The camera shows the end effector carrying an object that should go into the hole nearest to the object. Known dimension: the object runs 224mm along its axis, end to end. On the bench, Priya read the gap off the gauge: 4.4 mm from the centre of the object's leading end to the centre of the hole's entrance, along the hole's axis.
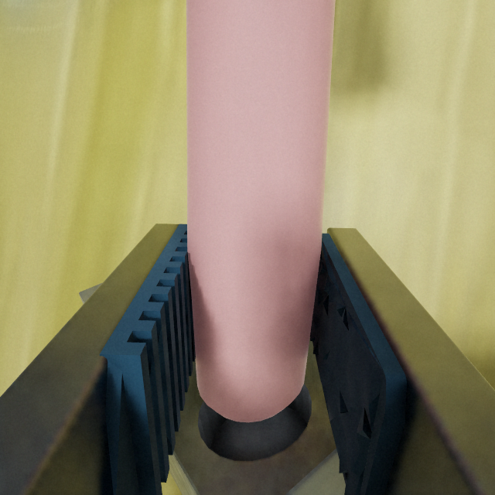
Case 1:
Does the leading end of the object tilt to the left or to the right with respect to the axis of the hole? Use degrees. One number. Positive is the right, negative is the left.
-7

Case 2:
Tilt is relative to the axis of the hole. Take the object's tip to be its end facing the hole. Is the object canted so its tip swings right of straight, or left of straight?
Left

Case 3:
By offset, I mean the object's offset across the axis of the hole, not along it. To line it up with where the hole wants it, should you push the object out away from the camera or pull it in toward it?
Pull in

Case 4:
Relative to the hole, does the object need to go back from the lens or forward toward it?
Forward toward the lens, 1.8 mm.

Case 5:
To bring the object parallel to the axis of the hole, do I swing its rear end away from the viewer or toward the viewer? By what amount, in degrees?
0°

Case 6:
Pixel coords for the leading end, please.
(251, 386)

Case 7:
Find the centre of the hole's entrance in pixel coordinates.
(254, 406)

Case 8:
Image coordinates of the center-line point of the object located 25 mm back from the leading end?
(252, 291)

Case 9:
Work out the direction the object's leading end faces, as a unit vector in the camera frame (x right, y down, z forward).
[0.00, 0.89, 0.45]

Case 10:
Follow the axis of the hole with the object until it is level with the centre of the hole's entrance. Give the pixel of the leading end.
(253, 400)

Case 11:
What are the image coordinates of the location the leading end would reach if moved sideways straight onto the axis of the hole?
(252, 393)
